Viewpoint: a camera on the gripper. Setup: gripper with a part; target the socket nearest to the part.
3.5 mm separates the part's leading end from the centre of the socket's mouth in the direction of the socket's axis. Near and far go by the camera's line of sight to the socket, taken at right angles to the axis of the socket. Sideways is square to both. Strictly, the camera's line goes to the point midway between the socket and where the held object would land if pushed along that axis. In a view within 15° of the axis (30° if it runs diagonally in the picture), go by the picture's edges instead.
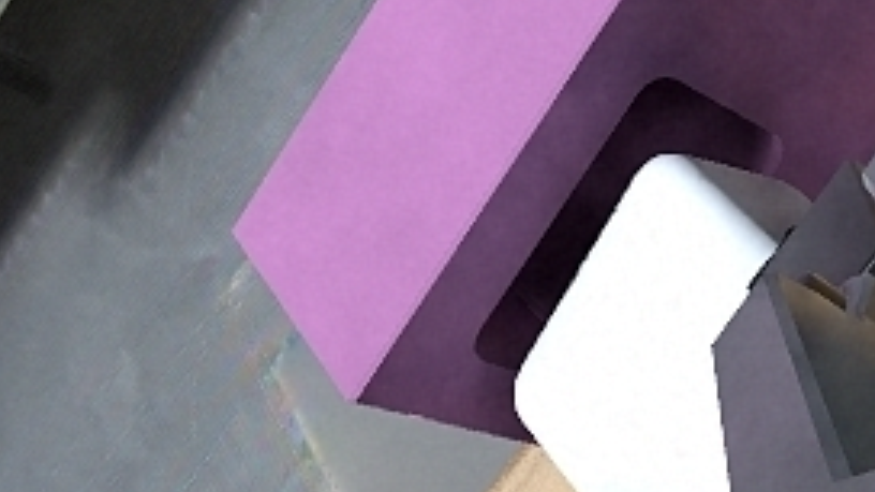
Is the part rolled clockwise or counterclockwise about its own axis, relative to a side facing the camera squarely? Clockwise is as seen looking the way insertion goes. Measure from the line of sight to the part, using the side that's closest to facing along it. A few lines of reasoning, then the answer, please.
Across its leading end, its midline runs from (571, 389) to (709, 162)
Square to the camera, that would run from (534, 375) to (741, 183)
So it's rolled about 25° counterclockwise
Final answer: counterclockwise

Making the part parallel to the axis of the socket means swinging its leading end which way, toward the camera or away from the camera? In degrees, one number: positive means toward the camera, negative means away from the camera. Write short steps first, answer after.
Leading end at (638, 278)
10 mm back along its center line: (688, 332)
If it were straight, that would be at (687, 328)
The difference has a component of 3.7 px away from the camera
At about 5.74 px/mm, that's 3.7 / 5.74 = 0.6 mm
Its rear end leans asin(0.6 / 10) = 3° that way, so its leading end points toward the camera
Final answer: -3

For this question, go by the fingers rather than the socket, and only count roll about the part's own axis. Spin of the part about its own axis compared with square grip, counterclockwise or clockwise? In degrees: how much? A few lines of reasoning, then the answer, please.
Across its leading end, its midline runs from (571, 389) to (709, 162)
Square in the fingers, that would run from (560, 387) to (720, 165)
So it's rolled about 7° counterclockwise
Final answer: counterclockwise, 7 degrees

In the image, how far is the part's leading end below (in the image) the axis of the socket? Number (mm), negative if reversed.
2.3

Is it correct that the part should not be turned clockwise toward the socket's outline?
No

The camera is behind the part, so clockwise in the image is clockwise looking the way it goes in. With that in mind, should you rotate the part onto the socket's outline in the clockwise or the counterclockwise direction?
Rotate it in the clockwise direction.

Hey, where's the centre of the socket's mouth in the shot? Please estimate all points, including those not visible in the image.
(634, 246)

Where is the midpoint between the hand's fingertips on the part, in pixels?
(728, 368)

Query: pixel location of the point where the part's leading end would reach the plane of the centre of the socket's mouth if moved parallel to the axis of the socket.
(622, 262)

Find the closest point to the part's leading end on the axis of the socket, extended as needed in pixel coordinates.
(651, 262)
